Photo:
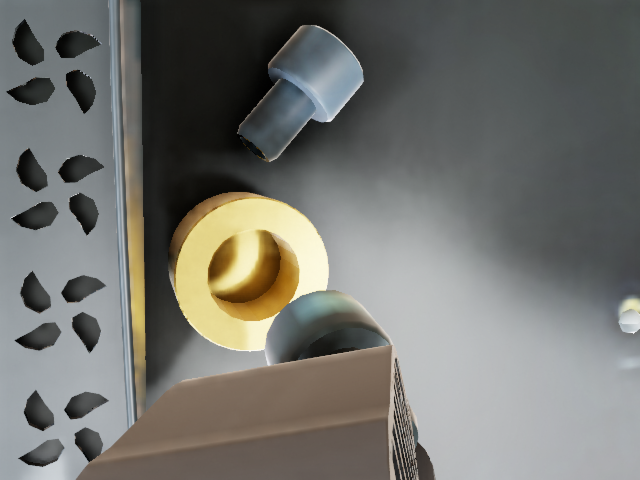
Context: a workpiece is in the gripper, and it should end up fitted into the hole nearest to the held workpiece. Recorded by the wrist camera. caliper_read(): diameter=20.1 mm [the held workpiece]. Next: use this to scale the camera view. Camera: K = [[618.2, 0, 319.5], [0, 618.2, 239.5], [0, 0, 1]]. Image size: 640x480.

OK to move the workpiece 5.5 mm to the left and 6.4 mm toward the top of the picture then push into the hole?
No. Swing the workpiece's tail end 12° toward the top of the picture, pivoting on its leading end. Then make that move, and slide it straight in.
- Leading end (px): x=317, y=338
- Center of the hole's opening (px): x=254, y=275
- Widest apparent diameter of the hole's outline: 94 px
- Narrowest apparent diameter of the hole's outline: 89 px
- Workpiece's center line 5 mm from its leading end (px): x=326, y=351
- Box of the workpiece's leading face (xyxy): [263, 287, 369, 386]
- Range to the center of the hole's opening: 14.1 cm
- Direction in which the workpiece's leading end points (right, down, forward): [-0.31, -0.33, 0.89]
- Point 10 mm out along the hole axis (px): x=264, y=284
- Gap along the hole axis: 30.4 mm
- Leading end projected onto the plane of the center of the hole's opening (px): x=278, y=301
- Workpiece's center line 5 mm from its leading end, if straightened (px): x=325, y=346
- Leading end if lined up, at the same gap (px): x=288, y=306
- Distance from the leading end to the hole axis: 8.4 mm
